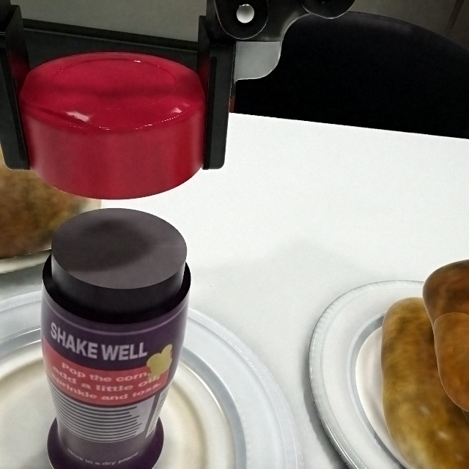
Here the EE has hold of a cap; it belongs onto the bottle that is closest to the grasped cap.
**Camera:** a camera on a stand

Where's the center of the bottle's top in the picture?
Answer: [121, 244]

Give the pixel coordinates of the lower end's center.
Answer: [119, 151]

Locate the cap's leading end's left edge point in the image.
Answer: [30, 150]

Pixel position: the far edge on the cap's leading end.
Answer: [122, 112]

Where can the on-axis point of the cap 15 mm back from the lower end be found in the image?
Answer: [116, 102]

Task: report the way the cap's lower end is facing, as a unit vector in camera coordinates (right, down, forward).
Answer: [-0.08, 0.77, 0.63]

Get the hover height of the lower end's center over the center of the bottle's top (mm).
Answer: 30.3

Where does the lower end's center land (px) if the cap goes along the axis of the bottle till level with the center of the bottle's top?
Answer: [114, 235]

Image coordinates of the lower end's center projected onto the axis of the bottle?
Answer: [127, 159]

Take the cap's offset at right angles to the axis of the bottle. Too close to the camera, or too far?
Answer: Too far.

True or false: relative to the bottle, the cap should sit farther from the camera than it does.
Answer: False

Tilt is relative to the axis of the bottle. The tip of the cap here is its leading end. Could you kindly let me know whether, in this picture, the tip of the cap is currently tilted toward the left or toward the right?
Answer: The tip is tilted toward the right.

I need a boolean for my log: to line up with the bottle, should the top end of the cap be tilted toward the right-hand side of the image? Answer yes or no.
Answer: yes

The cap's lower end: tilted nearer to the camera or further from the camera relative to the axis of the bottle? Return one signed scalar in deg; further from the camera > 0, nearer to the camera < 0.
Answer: 3
